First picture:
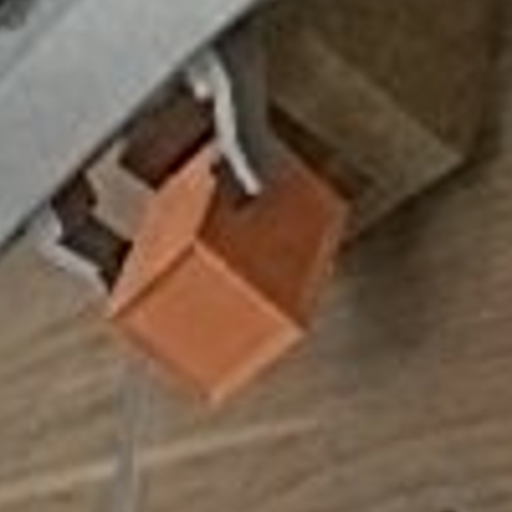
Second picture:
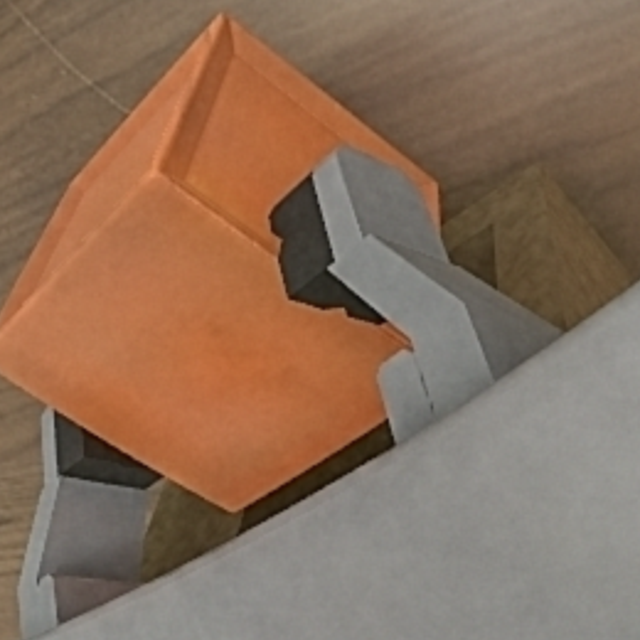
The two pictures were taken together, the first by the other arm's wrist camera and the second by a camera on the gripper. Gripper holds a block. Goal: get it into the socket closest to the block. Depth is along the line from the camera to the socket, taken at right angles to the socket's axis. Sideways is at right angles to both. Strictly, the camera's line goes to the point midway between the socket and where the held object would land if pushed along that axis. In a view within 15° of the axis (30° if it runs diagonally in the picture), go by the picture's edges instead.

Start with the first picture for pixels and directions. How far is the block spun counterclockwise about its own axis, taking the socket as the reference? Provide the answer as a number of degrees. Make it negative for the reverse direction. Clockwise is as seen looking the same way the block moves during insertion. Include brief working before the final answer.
Across its leading end, its midline runs from x=198, y=152 to x=302, y=247
Matched to the socket, that would run from x=197, y=153 to x=303, y=246
So it's rolled about 1° clockwise
Answer: -1

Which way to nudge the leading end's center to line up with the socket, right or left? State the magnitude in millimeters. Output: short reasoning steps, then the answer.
Leading end at x=250, y=200, socket at x=267, y=174
Gap along the axis ≈ 10.6 mm
Pushed straight in, it lands at x=260, y=173
Its miss has a component of 6.5 px left
Scale that way ≈ 2.7 px/mm
Offset = 6.5 / 2.7 = 2.4 mm
Answer: right, 2.4 mm

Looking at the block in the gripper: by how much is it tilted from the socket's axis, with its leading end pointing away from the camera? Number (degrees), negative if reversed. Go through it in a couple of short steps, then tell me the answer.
If it were straight, the block would be seen about 55° from end-on
It's seen about 46° from end-on
Its tail end leans 55 - 46 = 9° toward the camera, so its leading end points away from the camera
Answer: 9

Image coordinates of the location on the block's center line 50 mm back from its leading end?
x=205, y=318

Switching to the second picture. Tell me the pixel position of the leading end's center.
x=341, y=347

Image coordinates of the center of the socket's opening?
x=373, y=378

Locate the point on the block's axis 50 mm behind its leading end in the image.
x=119, y=191

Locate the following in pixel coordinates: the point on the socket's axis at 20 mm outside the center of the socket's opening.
x=303, y=312

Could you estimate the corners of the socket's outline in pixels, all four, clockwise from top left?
x=287, y=349, x=493, y=222, x=503, y=417, x=235, y=542

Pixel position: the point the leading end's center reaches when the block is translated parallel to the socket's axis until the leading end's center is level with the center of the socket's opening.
x=378, y=381

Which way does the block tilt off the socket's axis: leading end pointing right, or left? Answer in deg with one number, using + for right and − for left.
9

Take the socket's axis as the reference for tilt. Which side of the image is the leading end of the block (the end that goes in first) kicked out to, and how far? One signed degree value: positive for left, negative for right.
-9°
